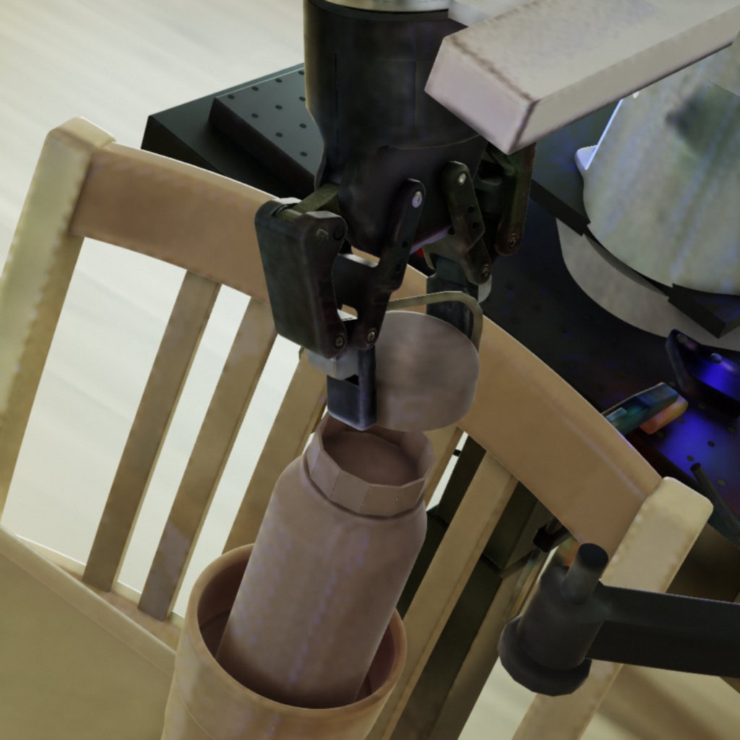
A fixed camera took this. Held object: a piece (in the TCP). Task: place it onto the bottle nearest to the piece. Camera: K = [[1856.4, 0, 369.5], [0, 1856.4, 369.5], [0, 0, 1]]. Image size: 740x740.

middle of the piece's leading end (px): (403, 387)
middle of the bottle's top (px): (376, 443)
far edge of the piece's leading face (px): (418, 347)
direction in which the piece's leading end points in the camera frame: [-0.11, 0.79, 0.60]
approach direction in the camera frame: [-0.27, 0.73, 0.62]
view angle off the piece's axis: 53 degrees
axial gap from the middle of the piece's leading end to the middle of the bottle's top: 37 mm
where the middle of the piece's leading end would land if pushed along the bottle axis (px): (378, 450)

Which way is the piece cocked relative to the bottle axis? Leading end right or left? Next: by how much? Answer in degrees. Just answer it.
right, 10 degrees

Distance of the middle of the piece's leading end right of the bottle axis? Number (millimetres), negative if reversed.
+2

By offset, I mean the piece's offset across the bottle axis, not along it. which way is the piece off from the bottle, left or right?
right

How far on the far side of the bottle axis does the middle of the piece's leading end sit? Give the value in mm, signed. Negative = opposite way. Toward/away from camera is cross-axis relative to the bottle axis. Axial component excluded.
-3

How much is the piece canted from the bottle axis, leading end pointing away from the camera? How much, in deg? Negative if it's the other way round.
-1

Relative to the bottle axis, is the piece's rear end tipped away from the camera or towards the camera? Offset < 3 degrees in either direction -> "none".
none
